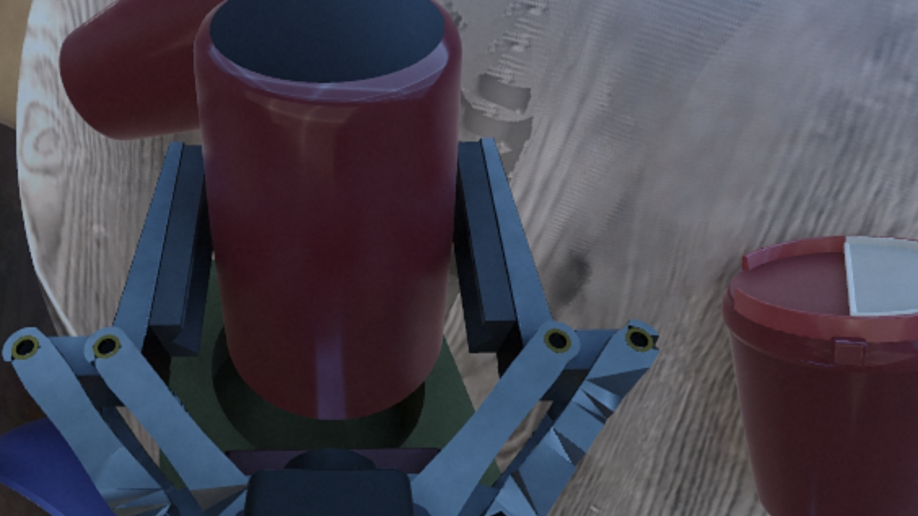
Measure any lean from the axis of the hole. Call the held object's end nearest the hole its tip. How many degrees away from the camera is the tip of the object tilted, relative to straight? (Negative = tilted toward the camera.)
5.9°

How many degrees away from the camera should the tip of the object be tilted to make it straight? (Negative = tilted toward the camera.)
-5.9°

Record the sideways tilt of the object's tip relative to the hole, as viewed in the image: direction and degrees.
Right, 12.2°

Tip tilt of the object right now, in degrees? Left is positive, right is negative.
-12.2°

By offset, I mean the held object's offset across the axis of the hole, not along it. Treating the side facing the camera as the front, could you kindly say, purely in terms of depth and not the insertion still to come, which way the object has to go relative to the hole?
Toward the front

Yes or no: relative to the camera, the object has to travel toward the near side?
Yes
